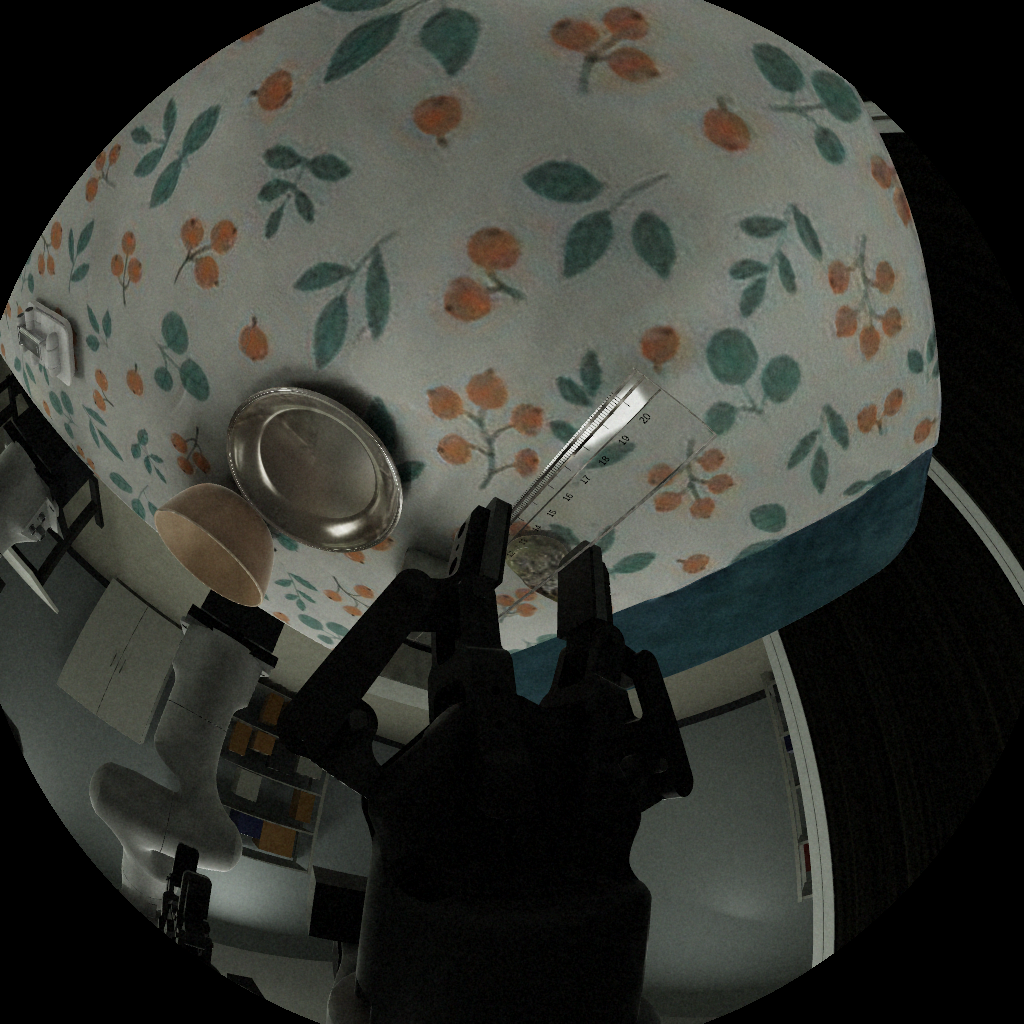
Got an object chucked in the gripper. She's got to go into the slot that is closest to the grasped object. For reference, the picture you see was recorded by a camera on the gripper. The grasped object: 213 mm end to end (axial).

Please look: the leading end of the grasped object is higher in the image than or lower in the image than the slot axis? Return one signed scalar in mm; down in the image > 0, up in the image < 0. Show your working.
Leading end at [425, 645], slot at [424, 647]
Gap along the axis ≈ 4.2 mm
Pushed straight in, it lands at [424, 647]
Its miss has a component of 0.2 px up in the image
Scale that way ≈ 1.3 px/mm
Offset = 0.2 / 1.3 = 0.2 mm
Answer: -0.2
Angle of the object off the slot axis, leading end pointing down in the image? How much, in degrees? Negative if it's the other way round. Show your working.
Leading end at [425, 645]
50 mm back along its center line: [454, 619]
If it were straight, that would be at [450, 612]
The difference has a component of 5.6 px down in the image
At about 1.5 px/mm, that's 5.6 / 1.5 = 3.7 mm
Its rear end leans asin(3.7 / 50) = 4° that way, so its leading end points up in the image
Answer: -4
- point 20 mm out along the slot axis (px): [433, 636]
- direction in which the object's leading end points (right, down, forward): [-0.50, 0.57, 0.65]
